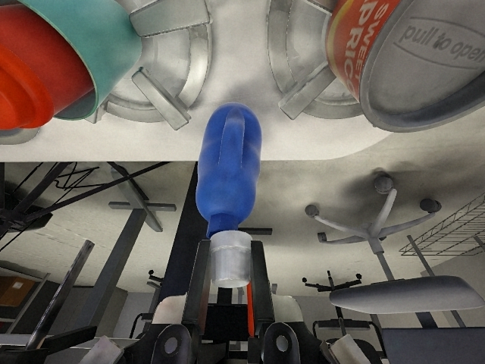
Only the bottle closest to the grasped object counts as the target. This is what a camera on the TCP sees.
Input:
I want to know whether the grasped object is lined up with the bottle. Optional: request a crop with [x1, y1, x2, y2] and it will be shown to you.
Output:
[190, 190, 300, 300]
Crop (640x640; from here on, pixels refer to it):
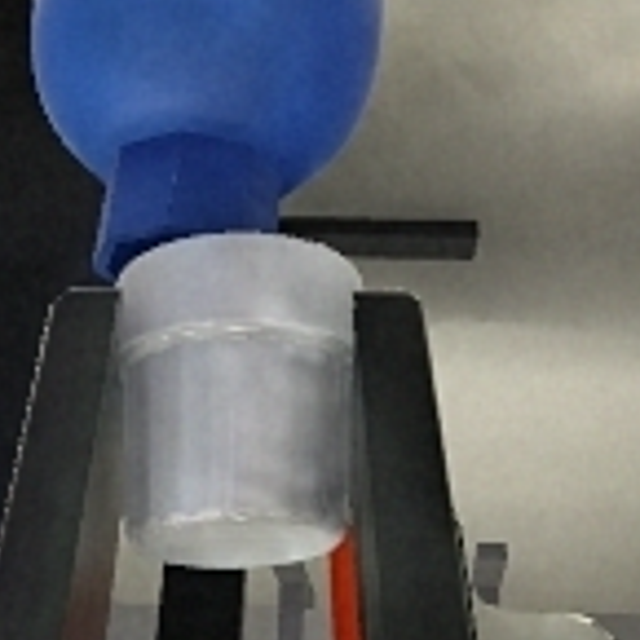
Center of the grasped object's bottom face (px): (240, 285)
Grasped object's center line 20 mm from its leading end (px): (236, 501)
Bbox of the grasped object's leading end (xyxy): [116, 229, 361, 332]
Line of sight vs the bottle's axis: 66°
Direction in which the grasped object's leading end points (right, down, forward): [-0.02, -0.75, 0.66]
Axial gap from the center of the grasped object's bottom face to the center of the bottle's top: 3.4 mm
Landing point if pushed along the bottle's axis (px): (242, 254)
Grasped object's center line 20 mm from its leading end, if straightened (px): (224, 501)

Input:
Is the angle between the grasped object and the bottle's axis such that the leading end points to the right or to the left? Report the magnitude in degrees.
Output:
Left, 3°

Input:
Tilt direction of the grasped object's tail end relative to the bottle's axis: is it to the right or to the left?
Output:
Right

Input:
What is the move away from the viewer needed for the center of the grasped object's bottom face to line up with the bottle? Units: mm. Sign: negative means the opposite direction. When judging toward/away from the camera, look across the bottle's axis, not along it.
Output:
4.9

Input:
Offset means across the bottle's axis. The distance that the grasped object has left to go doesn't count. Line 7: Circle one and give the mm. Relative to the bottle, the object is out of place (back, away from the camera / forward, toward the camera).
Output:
Forward, toward the camera, 4.9 mm
